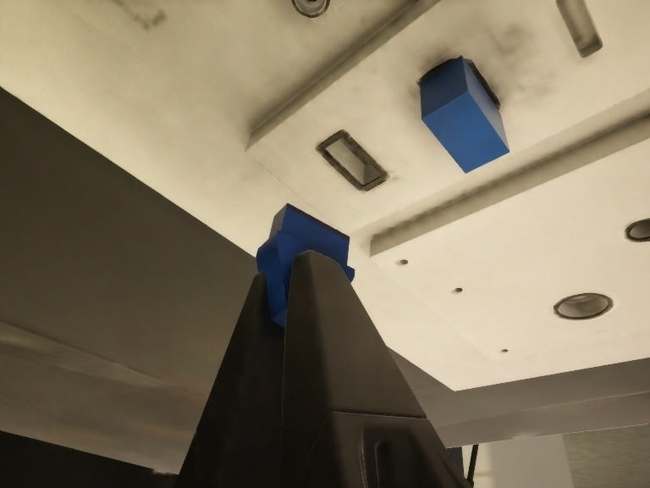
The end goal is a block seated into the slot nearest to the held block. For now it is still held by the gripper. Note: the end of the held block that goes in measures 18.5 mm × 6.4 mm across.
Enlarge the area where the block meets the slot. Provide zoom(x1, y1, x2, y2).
zoom(160, 20, 460, 320)
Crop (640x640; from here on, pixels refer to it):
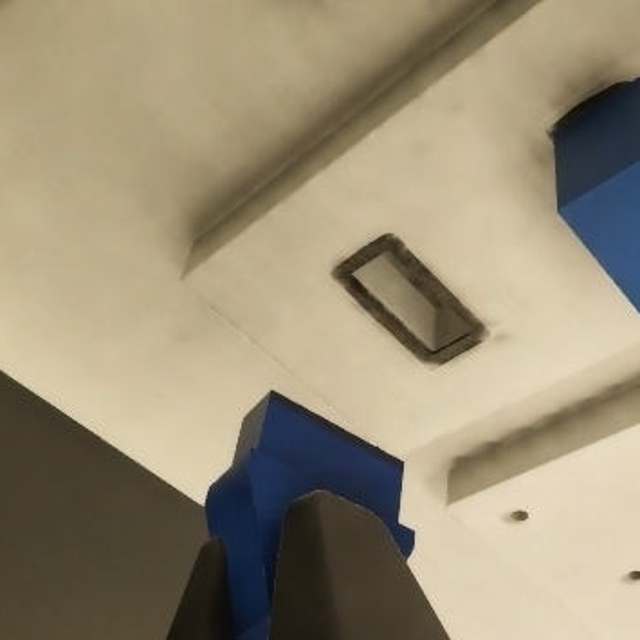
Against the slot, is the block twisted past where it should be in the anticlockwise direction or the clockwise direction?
anticlockwise
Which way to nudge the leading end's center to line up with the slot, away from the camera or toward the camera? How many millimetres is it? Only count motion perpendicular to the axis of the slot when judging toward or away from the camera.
8 mm away
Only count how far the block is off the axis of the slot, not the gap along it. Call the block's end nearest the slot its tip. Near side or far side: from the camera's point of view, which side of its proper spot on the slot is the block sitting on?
Near side
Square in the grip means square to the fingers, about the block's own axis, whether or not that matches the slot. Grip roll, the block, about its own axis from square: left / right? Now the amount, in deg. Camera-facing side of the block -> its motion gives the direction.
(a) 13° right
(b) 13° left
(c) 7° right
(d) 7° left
b
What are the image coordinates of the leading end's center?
(325, 440)
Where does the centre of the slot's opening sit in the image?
(411, 305)
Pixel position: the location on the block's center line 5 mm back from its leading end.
(319, 474)
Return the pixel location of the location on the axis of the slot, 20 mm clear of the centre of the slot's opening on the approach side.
(401, 404)
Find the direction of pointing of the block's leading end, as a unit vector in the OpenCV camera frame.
[0.11, -0.79, 0.61]
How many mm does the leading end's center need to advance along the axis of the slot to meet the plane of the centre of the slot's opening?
35 mm
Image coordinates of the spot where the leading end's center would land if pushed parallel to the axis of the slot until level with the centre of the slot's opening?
(357, 251)
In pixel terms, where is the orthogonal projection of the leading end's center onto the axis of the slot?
(391, 494)
